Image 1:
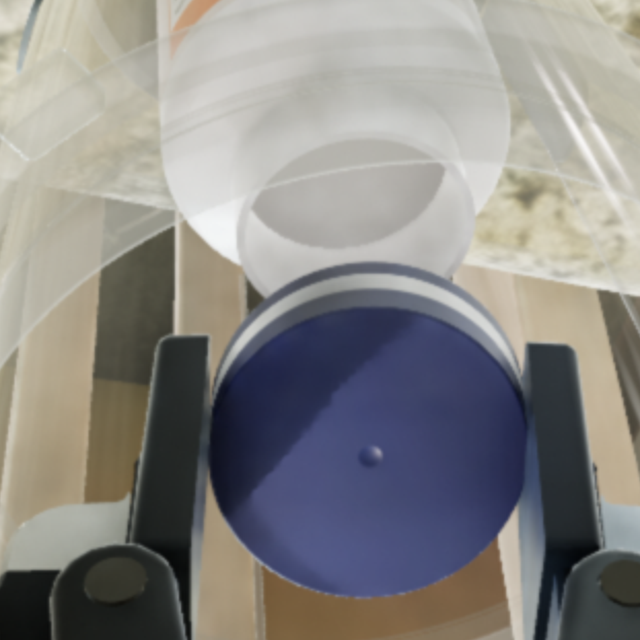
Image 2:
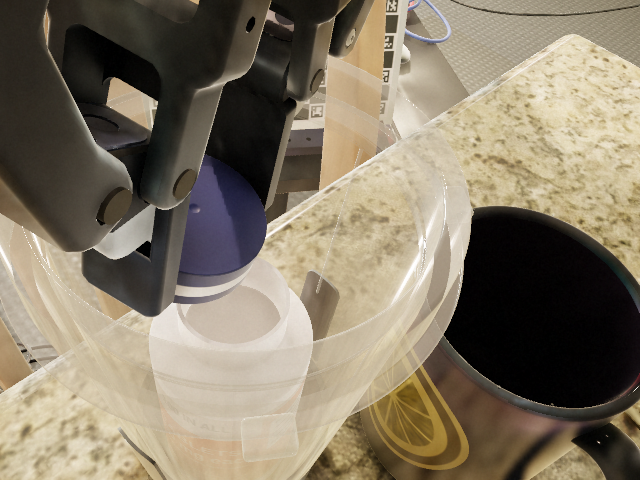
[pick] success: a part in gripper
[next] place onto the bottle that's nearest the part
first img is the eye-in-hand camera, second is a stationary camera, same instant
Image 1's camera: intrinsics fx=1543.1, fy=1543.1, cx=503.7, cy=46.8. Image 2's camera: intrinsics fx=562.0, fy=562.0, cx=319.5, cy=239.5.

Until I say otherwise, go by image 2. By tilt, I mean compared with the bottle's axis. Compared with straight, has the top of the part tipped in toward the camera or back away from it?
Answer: It has tipped 5 degrees in toward the camera.
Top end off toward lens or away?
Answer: toward
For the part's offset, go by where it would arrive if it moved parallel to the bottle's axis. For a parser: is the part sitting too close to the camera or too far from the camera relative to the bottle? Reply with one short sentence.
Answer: It is too far from the camera.
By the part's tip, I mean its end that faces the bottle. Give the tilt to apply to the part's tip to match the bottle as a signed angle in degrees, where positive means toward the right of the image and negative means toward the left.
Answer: +18°
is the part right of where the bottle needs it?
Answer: no
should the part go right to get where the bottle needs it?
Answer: yes
